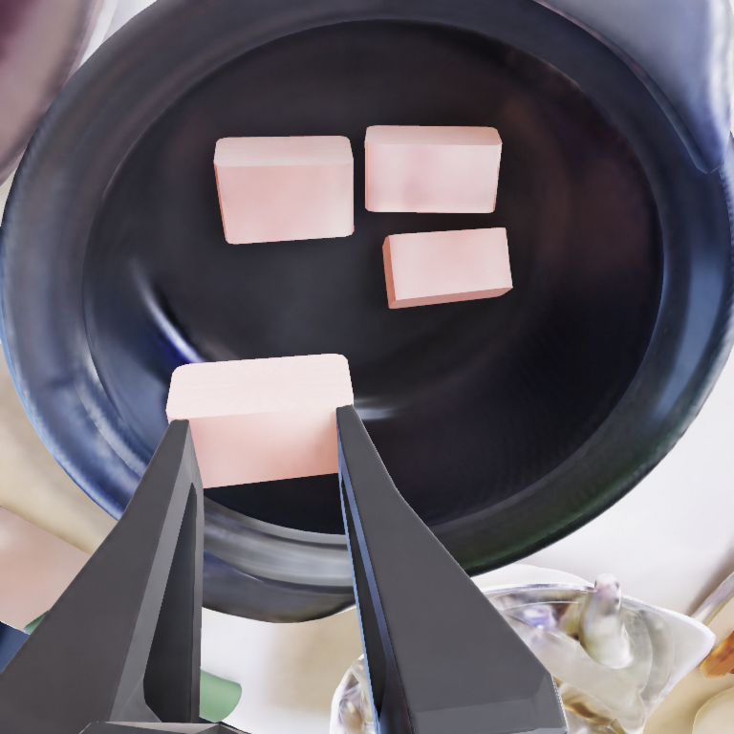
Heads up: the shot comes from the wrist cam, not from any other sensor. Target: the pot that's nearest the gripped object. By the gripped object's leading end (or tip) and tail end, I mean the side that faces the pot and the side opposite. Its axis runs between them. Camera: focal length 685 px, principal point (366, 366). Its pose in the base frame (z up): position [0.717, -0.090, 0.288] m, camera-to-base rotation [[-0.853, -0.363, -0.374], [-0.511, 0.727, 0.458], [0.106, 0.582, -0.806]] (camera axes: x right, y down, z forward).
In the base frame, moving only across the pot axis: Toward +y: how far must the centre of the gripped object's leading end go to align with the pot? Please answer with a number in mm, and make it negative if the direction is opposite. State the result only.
-15
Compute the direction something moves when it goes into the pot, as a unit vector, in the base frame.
[0.00, 0.00, -1.00]
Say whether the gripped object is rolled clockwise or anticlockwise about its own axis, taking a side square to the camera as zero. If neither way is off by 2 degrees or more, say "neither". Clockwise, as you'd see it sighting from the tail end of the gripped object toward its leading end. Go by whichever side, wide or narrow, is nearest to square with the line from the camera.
anticlockwise
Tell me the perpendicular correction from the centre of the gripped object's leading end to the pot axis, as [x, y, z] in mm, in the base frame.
[-24.5, -15.0, 0.0]
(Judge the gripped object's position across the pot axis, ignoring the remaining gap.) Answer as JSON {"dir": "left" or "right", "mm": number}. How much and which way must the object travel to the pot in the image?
{"dir": "right", "mm": 29}
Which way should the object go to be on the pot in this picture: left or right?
right
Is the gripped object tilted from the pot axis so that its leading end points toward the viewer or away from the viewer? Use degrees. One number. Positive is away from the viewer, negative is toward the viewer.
-1
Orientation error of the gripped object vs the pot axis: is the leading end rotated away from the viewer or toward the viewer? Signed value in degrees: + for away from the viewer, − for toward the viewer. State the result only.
-1
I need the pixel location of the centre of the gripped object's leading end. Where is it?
(265, 393)
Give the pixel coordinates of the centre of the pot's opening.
(380, 358)
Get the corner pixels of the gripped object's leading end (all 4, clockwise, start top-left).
(176, 365), (343, 350), (346, 419), (192, 433)
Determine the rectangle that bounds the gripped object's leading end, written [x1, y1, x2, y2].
[176, 350, 346, 433]
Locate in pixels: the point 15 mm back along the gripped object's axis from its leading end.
(265, 435)
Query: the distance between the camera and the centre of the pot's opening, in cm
17.4 cm
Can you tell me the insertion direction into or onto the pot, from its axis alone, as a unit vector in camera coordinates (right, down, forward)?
[-0.11, -0.58, 0.81]
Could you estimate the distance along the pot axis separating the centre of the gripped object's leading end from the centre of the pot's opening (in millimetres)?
11 mm
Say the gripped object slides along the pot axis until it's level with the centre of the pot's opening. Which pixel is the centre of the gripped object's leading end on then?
(266, 366)
